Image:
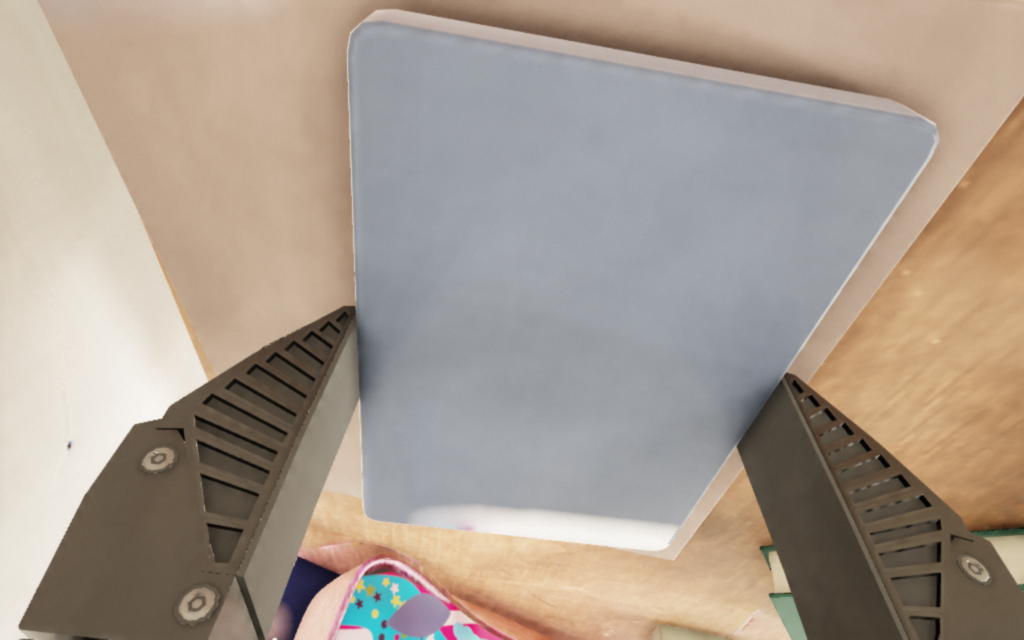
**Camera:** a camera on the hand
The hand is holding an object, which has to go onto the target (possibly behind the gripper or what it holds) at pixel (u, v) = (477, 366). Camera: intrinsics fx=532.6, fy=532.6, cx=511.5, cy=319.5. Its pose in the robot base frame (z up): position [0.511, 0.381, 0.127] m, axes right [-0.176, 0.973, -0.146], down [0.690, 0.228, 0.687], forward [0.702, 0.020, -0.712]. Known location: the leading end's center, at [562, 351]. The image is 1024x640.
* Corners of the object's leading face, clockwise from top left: [363, 1], [915, 102], [658, 519], [371, 487]
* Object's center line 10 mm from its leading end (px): [564, 378]
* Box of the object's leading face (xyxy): [363, 1, 915, 519]
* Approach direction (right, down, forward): [0.15, -0.69, 0.71]
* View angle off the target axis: 50 degrees
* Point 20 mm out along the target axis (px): [464, 414]
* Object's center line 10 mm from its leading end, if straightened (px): [559, 380]
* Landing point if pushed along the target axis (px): [566, 313]
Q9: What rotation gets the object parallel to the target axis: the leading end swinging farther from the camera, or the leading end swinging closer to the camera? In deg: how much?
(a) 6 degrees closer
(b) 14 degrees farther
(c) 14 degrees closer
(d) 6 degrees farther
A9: a
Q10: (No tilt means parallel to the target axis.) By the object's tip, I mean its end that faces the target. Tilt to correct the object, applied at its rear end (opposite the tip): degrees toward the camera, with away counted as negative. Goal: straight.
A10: -6°
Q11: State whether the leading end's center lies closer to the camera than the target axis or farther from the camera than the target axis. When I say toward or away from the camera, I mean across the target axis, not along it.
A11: Closer
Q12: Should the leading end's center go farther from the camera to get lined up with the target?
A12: Yes
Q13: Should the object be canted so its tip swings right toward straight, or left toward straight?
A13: Right
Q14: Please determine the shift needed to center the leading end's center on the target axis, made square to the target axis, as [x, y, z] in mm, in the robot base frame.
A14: [32.4, -22.4, 0.0]
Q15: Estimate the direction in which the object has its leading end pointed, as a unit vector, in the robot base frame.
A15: [0.11, -0.10, -0.99]
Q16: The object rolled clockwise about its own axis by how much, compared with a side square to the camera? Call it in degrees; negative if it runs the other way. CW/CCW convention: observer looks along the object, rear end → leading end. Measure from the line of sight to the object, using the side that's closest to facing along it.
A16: 15
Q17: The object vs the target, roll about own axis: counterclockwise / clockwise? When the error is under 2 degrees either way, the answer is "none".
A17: Clockwise
